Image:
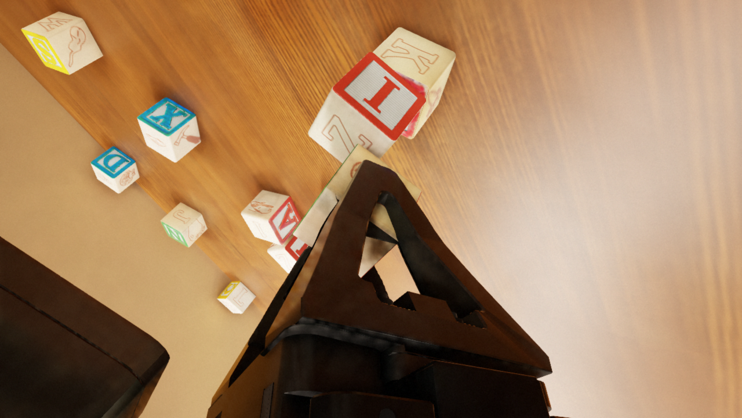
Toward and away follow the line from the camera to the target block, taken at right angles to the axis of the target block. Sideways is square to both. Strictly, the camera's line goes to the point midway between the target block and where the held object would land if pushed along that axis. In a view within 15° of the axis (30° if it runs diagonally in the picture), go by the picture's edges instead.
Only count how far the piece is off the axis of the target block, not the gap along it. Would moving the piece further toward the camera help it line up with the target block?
Yes

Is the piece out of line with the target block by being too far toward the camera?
No

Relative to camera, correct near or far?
Near

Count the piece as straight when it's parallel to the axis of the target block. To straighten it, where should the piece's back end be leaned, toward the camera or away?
It should be leaned away from the camera.

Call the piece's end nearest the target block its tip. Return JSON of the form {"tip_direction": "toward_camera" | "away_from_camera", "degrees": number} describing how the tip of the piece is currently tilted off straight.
{"tip_direction": "away_from_camera", "degrees": 14}

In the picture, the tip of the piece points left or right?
left

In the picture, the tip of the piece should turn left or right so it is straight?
right

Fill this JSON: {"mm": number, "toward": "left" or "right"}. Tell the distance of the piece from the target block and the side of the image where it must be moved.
{"mm": 20, "toward": "left"}

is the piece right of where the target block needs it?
yes
